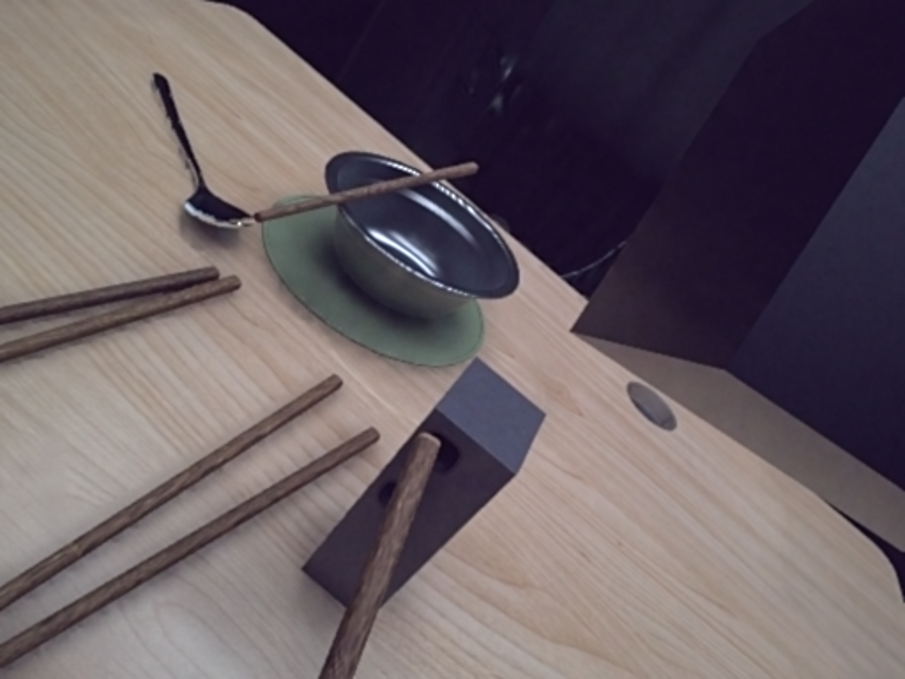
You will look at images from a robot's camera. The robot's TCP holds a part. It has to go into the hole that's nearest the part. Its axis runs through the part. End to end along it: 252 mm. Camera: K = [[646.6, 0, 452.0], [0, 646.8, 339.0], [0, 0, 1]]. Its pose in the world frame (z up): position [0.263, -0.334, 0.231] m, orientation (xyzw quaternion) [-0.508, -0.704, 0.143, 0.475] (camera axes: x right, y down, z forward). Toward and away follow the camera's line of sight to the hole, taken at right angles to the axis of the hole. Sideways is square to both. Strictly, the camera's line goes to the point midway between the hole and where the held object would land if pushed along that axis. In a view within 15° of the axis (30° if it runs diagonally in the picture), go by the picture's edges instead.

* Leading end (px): (427, 441)
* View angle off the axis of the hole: 39°
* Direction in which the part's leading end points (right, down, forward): [0.24, -0.57, 0.79]
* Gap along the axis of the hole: 6 mm
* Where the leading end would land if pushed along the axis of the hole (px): (434, 432)

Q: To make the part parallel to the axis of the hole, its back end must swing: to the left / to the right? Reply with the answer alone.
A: Left

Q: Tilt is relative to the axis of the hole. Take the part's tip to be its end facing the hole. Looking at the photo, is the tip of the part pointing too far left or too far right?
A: It's pointing too far left.

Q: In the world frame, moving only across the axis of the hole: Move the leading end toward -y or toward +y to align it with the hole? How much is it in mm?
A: 5 mm +y

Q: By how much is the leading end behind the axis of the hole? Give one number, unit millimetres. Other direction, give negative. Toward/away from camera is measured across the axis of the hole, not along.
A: -5

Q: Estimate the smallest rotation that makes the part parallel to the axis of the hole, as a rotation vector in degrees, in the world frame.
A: [-3, -6, -12]

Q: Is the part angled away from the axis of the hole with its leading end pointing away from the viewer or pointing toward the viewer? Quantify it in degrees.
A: 8° toward

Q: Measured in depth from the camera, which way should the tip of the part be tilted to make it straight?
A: Away from the camera

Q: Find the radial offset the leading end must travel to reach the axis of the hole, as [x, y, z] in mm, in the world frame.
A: [1.8, 4.5, -5.1]

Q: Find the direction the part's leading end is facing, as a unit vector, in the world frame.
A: [-0.98, 0.18, 0.12]
